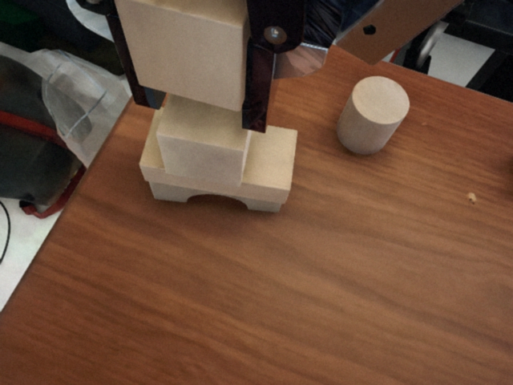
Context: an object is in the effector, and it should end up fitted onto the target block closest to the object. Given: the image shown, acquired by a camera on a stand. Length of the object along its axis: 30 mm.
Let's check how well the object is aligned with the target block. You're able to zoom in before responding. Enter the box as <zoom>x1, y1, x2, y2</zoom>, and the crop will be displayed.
<zoom>100, 0, 350, 250</zoom>
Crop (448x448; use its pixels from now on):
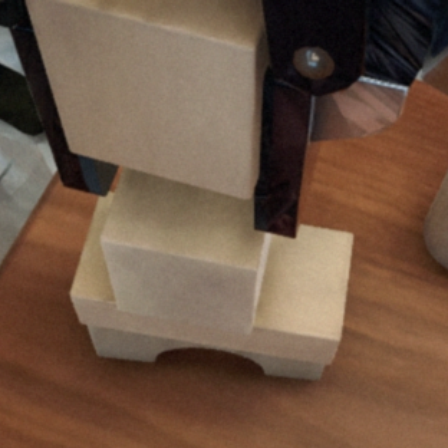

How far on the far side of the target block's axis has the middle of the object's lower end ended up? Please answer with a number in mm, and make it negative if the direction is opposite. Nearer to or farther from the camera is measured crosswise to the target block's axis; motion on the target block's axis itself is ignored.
-1

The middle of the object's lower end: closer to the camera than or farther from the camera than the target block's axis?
Closer

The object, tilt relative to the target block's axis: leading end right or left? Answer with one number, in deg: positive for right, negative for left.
1

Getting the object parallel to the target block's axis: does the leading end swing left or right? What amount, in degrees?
Left, 1 degree

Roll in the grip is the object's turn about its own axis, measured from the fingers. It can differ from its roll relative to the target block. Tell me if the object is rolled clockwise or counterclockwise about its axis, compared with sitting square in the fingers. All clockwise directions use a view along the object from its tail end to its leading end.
Clockwise

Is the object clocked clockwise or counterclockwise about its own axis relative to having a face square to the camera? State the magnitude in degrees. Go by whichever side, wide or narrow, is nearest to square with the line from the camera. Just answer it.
Clockwise, 22 degrees

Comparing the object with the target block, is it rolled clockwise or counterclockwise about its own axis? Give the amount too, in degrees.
Clockwise, 6 degrees
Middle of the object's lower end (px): (188, 109)
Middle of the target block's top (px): (195, 189)
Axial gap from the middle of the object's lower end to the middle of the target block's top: 23 mm
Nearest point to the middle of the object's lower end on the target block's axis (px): (192, 102)
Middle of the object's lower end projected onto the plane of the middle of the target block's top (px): (192, 195)
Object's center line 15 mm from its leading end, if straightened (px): (185, 36)
